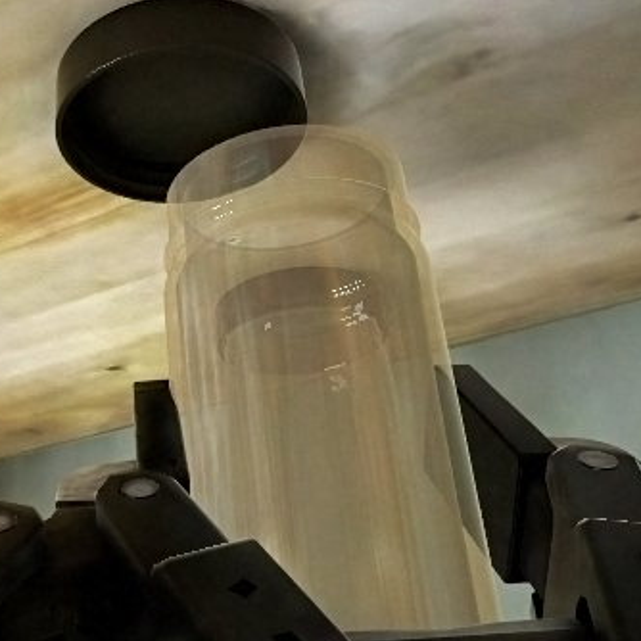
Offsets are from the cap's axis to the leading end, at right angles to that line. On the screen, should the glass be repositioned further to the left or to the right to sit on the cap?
It should be repositioned further to the left.

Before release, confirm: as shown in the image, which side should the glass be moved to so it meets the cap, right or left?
Left

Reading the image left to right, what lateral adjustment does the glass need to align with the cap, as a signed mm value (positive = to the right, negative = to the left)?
-18 mm

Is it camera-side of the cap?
No.

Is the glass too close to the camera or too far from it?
Too far

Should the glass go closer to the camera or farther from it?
Closer
